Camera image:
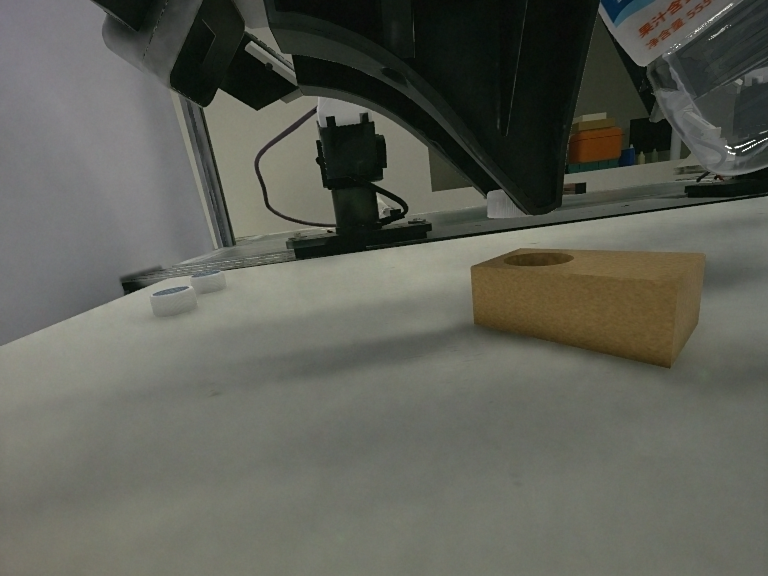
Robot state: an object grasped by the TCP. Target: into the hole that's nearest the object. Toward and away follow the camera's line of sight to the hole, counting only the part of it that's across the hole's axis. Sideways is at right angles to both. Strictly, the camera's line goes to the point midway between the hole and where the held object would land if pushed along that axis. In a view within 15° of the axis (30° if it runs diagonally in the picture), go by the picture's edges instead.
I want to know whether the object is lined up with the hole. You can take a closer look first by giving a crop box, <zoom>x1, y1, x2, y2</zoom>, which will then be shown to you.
<zoom>430, 130, 600, 300</zoom>
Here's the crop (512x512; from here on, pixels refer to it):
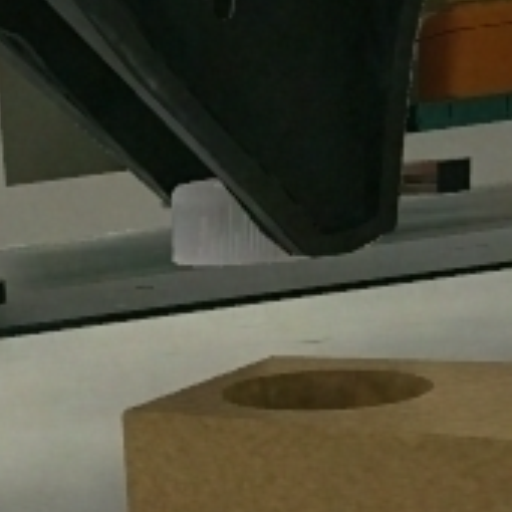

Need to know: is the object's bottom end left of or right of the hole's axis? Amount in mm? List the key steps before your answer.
Bottom at (270, 252), hole at (322, 388)
Gap along the axis ≈ 20.1 mm
Pushed straight in, it lands at (273, 381)
Its miss has a component of 49.3 px left
Scale that way ≈ 7.1 px/mm
Offset = 49.3 / 7.1 = 6.9 mm
So: Left, 6.9 mm
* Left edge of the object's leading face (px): (173, 260)
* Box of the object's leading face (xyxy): [173, 239, 373, 266]
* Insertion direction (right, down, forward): [0.13, 0.96, 0.25]
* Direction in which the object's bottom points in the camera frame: [0.13, 0.95, 0.27]
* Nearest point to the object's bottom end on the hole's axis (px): (320, 251)
